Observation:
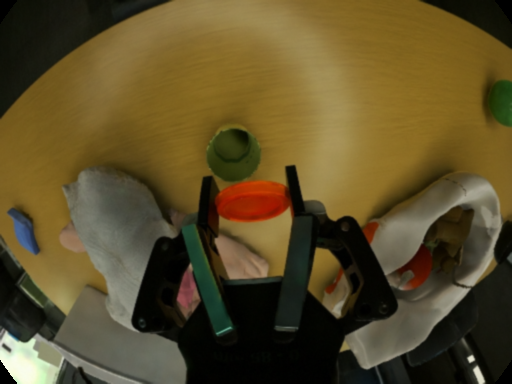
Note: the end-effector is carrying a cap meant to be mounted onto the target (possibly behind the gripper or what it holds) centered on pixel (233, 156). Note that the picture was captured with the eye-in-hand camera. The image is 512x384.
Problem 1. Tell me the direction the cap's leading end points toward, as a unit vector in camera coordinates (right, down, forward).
[-0.10, -0.88, 0.46]

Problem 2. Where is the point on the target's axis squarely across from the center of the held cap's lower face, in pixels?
[231, 173]

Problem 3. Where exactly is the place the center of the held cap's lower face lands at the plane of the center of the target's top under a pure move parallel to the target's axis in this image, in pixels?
[251, 178]

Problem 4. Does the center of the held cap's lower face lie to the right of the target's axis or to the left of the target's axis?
Right

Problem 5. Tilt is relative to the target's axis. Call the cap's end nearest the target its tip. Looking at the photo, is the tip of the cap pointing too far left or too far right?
It's pointing too far left.

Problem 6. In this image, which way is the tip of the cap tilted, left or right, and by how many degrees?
Left, 4 degrees

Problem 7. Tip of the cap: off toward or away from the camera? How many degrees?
Toward, 35°

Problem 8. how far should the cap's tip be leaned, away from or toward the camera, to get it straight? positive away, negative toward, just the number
+35°

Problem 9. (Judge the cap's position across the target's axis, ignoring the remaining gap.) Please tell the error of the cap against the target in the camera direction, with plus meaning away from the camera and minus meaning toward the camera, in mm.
+19 mm

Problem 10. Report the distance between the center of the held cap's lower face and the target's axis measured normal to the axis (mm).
24 mm

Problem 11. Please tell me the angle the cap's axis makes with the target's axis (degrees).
35 degrees
